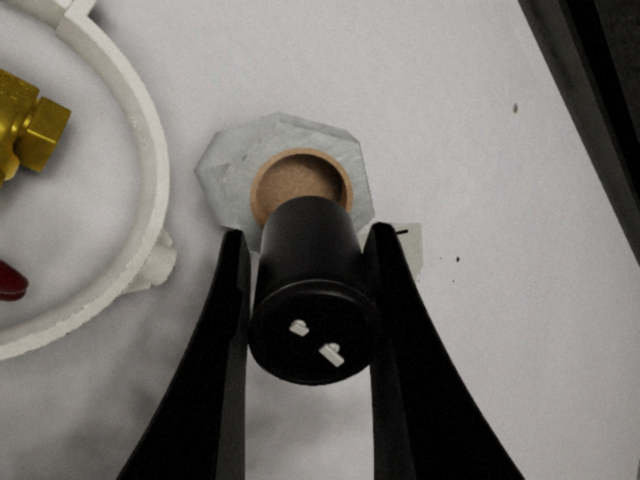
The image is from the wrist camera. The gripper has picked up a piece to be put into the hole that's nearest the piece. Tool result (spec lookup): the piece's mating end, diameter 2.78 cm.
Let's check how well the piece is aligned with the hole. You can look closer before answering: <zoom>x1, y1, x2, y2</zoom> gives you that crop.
<zoom>130, 70, 460, 400</zoom>
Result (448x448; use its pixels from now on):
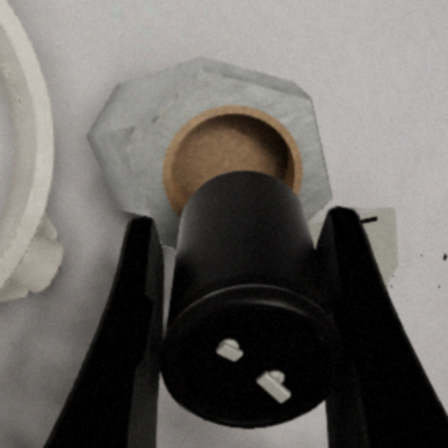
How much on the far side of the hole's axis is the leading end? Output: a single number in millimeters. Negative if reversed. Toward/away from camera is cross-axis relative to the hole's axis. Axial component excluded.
5.5
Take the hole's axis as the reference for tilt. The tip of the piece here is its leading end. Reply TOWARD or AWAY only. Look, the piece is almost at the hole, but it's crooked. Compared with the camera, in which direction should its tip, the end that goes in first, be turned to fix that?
AWAY
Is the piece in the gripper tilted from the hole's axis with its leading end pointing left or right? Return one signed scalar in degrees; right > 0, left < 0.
4
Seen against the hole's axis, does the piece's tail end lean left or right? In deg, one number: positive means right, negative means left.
-4
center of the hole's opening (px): x=233, y=175
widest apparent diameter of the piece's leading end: 124 px
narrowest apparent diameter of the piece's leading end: 106 px
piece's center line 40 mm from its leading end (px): x=251, y=351
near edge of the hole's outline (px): x=220, y=114
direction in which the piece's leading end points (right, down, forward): [-0.05, -0.52, 0.85]
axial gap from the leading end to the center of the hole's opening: 18.5 mm
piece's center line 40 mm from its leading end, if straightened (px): x=264, y=324
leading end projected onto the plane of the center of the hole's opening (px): x=237, y=196
